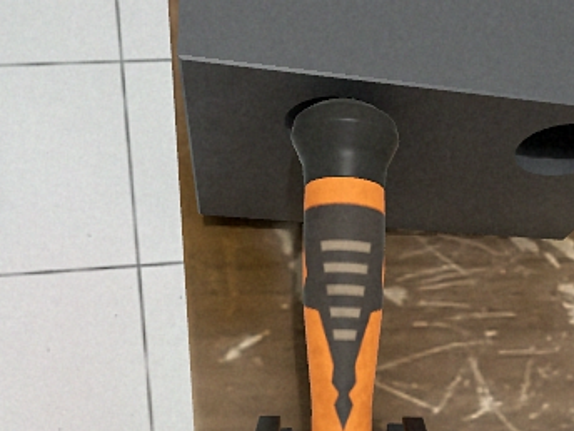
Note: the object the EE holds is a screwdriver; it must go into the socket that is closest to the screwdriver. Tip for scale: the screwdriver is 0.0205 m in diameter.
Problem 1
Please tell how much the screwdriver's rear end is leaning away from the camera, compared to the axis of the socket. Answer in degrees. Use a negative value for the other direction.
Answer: 9
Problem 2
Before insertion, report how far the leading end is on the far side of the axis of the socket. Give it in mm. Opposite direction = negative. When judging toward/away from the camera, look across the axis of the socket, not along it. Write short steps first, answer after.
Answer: Leading end at (345, 106), socket at (337, 128)
Gap along the axis ≈ 0.8 mm
Pushed straight in, it lands at (345, 102)
Its miss has a component of 26.2 px nearer to the camera
Scale that way ≈ 2.88 px/mm
Offset = 26.2 / 2.88 = 9.1 mm
Answer: -9.1
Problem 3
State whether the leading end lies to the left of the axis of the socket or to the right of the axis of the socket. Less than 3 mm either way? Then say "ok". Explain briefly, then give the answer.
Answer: Leading end at (345, 106), socket at (337, 128)
Gap along the axis ≈ 0.8 mm
Pushed straight in, it lands at (345, 102)
Its miss has a component of 8.7 px to the right
Scale that way ≈ 5.09 px/mm
Offset = 8.7 / 5.09 = 1.7 mm
Answer: ok
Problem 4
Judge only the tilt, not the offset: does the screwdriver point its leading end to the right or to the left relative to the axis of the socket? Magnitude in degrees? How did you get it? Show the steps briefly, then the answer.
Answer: Leading end at (345, 106)
50 mm back along its center line: (342, 367)
If it were straight, that would be at (348, 360)
The difference has a component of 6.5 px to the left
At about 5.46 px/mm, that's 6.5 / 5.46 = 1.2 mm
Its rear end leans asin(1.2 / 50) = 1° that way, so its leading end points to the right
Answer: right, 1°
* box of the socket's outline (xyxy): [283, 96, 390, 155]
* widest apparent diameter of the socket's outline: 108 px
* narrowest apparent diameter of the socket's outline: 59 px
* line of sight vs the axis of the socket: 59°
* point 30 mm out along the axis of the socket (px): (338, 268)
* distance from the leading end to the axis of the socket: 9.3 mm
